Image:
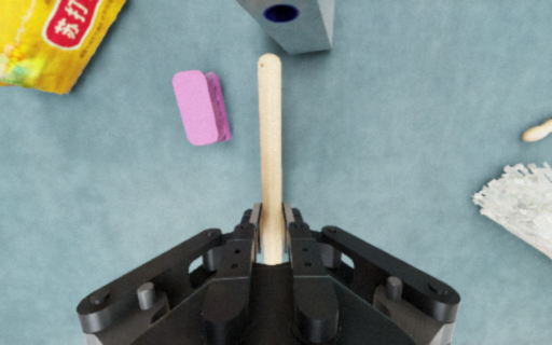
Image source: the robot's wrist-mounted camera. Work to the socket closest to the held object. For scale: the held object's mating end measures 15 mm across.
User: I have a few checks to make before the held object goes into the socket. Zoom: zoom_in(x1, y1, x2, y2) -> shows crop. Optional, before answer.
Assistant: zoom_in(200, 0, 360, 160)
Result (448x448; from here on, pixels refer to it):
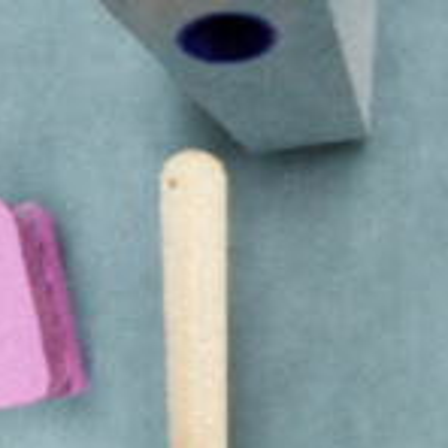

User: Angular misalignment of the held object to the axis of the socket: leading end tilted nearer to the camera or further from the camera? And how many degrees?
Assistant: 0 degrees

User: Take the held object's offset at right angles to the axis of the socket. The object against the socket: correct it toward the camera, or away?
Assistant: toward the camera

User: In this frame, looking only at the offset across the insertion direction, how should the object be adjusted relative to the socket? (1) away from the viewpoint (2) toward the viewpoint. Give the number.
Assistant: 2

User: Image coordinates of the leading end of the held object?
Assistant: (192, 153)

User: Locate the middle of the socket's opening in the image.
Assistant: (226, 40)

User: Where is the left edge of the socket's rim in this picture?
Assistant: (182, 40)

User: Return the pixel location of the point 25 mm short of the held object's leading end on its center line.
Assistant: (195, 271)

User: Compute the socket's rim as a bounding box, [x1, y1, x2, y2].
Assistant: [182, 15, 271, 61]

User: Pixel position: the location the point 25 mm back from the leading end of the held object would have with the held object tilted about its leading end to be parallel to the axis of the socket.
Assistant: (195, 271)

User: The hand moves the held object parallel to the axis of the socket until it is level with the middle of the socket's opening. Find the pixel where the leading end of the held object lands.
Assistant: (190, 45)

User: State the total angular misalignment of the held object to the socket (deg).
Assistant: 0
